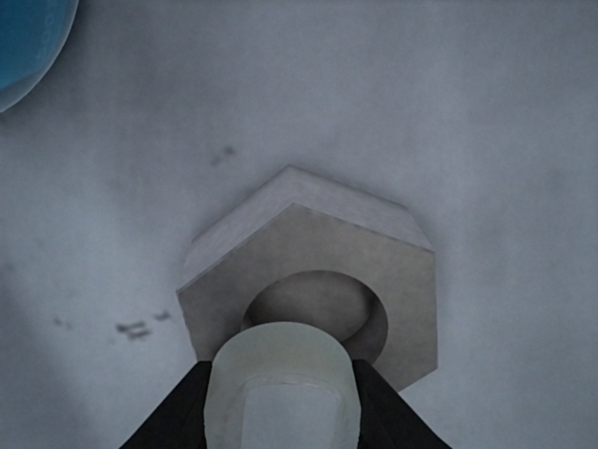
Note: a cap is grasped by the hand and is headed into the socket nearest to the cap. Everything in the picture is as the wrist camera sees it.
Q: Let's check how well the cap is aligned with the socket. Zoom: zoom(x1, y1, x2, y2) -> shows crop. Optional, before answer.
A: zoom(100, 119, 430, 449)
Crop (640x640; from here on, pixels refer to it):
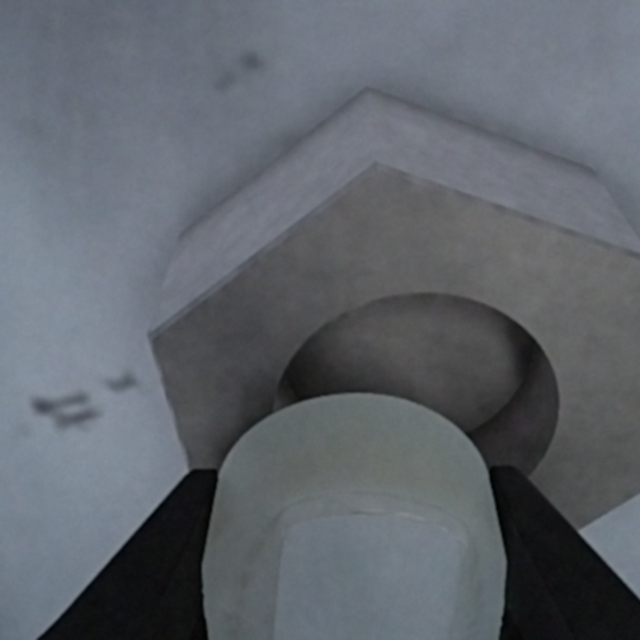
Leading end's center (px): (353, 502)
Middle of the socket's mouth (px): (417, 416)
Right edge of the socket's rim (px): (559, 404)
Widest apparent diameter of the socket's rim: 286 px
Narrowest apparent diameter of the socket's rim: 232 px
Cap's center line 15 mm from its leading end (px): (354, 613)
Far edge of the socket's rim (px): (424, 525)
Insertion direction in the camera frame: [-0.05, -0.42, 0.90]
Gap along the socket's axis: 5.1 mm
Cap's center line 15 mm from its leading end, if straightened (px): (356, 609)
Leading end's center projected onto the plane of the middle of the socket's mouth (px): (352, 472)
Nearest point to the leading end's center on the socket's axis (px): (421, 445)
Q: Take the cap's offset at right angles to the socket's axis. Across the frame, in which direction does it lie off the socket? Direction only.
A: left
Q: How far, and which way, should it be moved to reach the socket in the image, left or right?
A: 8.2 mm right
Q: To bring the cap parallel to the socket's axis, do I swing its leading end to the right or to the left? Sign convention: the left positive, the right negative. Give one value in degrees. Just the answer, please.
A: 0.9
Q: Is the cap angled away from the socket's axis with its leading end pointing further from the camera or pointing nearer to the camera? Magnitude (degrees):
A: Nearer, 1.8 degrees
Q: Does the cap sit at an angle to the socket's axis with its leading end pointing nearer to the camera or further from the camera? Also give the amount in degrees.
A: Nearer, 1.8 degrees
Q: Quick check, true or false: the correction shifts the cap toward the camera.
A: True
